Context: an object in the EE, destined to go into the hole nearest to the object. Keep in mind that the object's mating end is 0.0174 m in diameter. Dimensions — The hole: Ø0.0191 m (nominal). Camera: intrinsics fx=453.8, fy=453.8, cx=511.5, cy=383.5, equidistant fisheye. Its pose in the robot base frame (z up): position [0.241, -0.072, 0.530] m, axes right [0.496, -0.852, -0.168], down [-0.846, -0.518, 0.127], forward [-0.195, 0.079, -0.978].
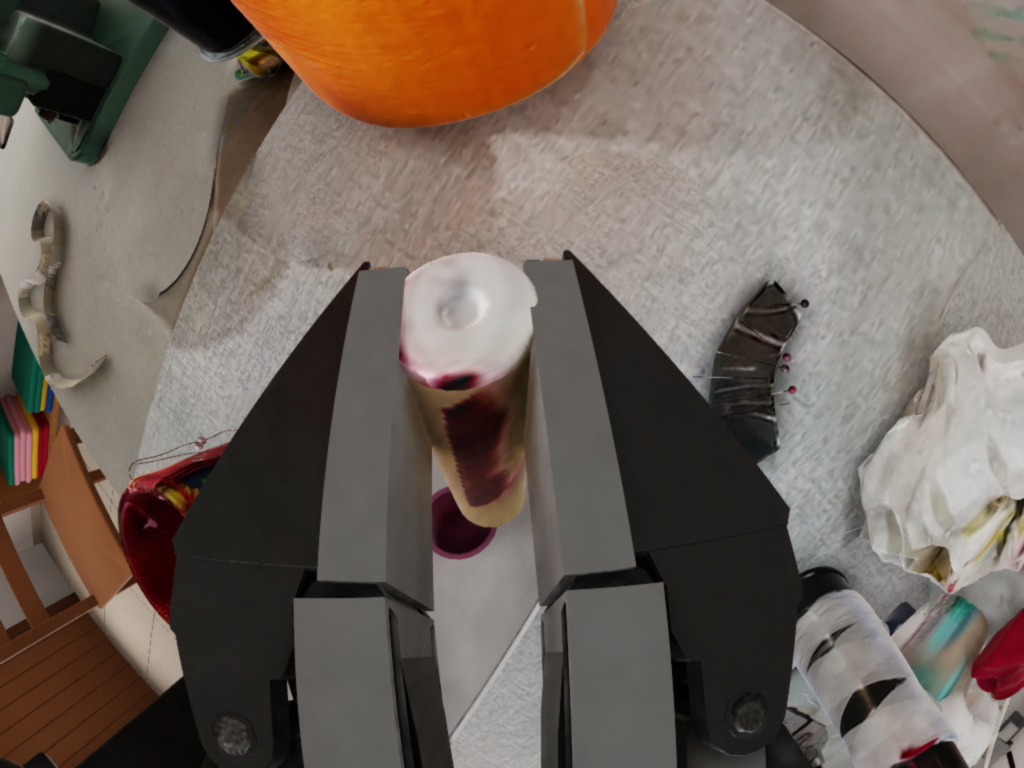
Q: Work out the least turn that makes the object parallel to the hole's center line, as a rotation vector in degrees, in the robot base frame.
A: [-3, 4, 1]
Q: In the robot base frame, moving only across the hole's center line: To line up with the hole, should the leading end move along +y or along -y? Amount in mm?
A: +y, 7.6 mm
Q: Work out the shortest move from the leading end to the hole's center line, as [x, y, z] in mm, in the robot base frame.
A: [-6.3, 7.6, 2.8]
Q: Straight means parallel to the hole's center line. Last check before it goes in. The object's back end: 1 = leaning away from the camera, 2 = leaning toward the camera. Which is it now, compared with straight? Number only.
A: 2
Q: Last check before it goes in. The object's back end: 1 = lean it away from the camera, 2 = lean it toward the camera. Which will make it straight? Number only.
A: 1
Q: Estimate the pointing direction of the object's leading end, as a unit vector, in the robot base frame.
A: [-0.59, -0.20, -0.78]
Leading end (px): [490, 494]
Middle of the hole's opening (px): [458, 521]
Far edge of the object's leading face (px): [480, 463]
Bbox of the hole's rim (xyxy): [425, 489, 492, 553]
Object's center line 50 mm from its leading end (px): [474, 398]
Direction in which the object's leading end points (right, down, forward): [0.01, 0.51, 0.86]
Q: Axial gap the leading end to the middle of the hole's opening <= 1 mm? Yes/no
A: No
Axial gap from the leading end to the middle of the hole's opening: 16.0 mm
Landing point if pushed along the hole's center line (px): [494, 515]
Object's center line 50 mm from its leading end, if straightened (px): [469, 374]
